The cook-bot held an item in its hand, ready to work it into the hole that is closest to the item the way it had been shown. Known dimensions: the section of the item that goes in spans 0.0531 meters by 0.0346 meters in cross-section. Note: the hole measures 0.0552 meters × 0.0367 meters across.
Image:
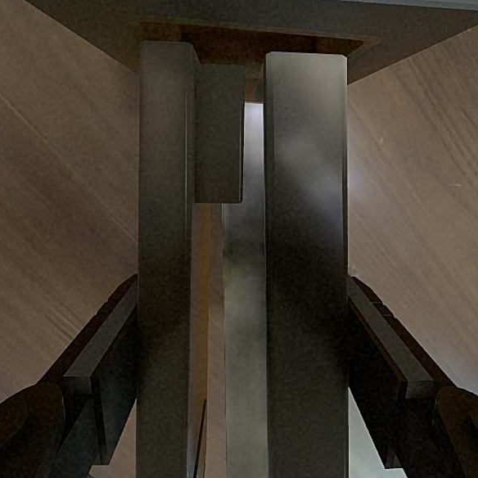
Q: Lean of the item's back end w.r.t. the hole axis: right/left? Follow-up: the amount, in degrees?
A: 0 degrees
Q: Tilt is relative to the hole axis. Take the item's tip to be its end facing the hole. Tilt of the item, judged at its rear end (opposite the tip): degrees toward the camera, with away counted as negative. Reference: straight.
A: 7°
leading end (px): (246, 75)
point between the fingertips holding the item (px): (245, 285)
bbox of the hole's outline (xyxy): [137, 21, 374, 81]
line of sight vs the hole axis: 69 degrees
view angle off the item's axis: 66 degrees
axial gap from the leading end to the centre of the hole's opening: 5 mm
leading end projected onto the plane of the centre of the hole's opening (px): (246, 61)
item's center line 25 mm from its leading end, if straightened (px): (244, 150)
